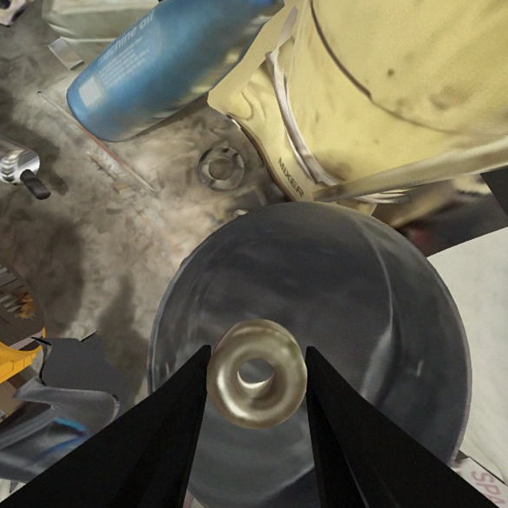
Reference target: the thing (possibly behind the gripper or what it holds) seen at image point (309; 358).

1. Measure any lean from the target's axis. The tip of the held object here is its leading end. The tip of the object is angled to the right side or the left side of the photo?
It is angled to the right side.
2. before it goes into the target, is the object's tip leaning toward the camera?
yes
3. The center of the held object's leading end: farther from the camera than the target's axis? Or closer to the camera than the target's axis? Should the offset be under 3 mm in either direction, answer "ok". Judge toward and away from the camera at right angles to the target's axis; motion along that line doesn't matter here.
closer
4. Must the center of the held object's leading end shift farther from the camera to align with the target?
yes
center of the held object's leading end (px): (257,364)
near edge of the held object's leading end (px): (244,320)
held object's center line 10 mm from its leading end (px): (256,379)
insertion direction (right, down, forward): [-0.01, 0.16, 0.99]
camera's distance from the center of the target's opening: 13.6 cm
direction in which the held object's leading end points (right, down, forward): [-0.01, -0.01, 1.00]
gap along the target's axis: 1.23 cm
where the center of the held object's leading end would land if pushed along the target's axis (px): (257,354)
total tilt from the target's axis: 10°
